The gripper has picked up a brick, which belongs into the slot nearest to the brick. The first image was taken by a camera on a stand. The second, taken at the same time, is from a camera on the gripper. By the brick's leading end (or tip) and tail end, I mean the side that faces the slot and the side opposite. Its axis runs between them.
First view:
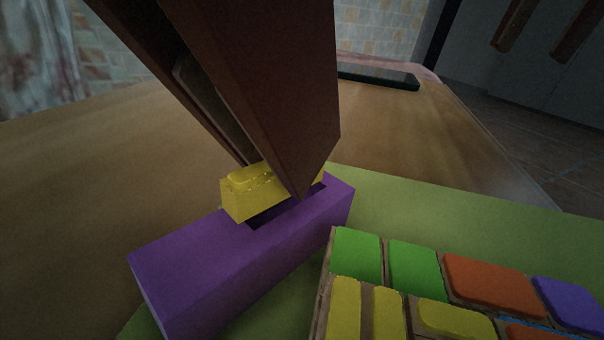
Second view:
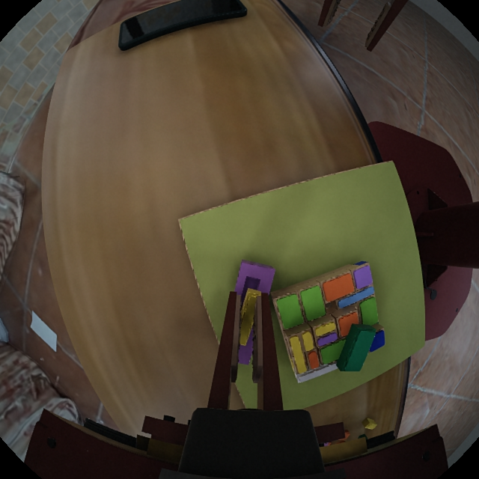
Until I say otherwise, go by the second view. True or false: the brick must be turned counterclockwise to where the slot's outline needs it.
True
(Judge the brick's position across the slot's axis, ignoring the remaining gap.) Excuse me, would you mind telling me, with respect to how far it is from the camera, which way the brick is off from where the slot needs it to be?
Too far from the camera
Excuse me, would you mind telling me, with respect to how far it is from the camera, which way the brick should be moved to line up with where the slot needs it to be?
Nearer the camera
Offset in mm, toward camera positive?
-5 mm
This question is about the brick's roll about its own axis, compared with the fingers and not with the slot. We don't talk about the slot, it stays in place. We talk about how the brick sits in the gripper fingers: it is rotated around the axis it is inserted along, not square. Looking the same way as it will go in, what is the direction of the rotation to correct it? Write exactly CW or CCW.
CCW
